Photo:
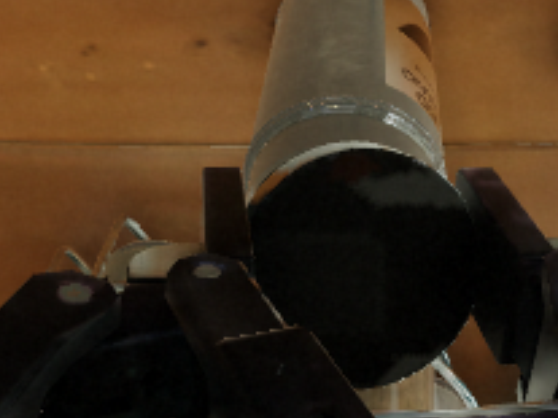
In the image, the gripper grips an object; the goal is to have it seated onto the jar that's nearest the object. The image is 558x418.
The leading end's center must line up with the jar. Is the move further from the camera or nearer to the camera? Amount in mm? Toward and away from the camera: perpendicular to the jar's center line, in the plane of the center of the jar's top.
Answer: 3 mm further
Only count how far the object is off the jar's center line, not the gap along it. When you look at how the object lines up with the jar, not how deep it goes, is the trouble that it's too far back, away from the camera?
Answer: No
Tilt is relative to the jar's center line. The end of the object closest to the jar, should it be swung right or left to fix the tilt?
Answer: It should be swung right.
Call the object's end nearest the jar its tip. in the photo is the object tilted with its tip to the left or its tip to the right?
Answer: left
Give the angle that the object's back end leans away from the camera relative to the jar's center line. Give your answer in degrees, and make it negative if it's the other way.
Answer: -30.4
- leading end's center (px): (350,258)
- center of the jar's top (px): (341,226)
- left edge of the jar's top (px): (241,220)
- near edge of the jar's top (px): (345,143)
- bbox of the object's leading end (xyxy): [233, 142, 462, 369]
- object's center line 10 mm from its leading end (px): (360,270)
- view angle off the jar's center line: 40.0 degrees
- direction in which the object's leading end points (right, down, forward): [-0.03, 0.00, 1.00]
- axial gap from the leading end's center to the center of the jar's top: 12 mm
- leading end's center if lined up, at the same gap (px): (338,268)
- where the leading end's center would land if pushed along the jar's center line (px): (352,216)
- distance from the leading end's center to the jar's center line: 3 mm
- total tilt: 32.1 degrees
